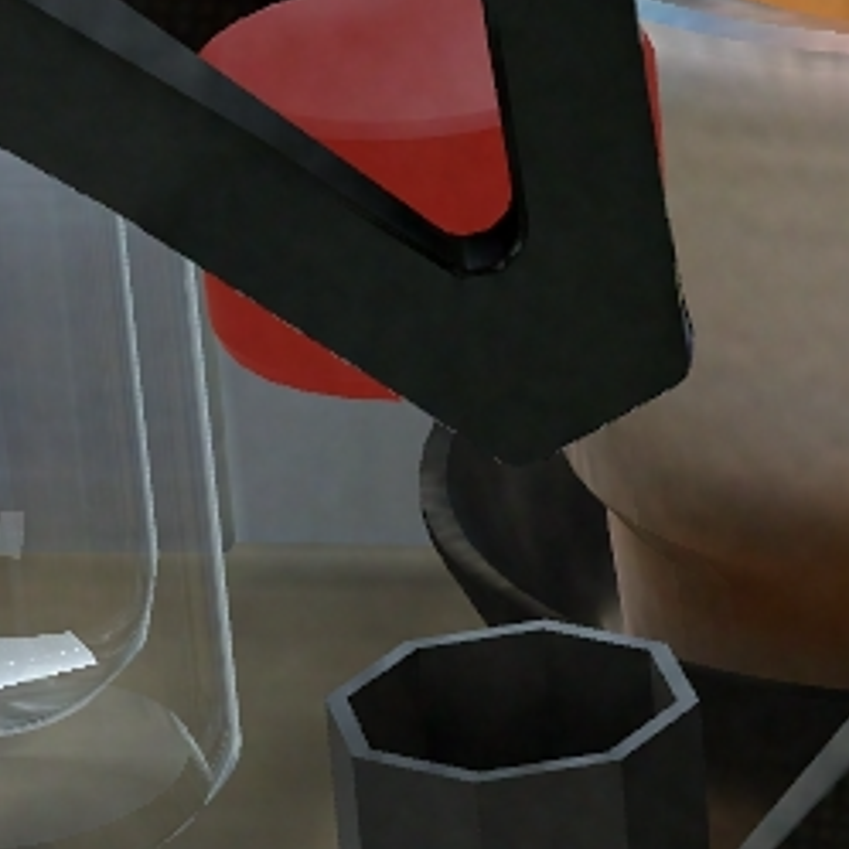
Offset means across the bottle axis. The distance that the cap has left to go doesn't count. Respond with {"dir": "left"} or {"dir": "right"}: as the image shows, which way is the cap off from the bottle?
{"dir": "left"}

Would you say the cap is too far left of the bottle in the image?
Yes
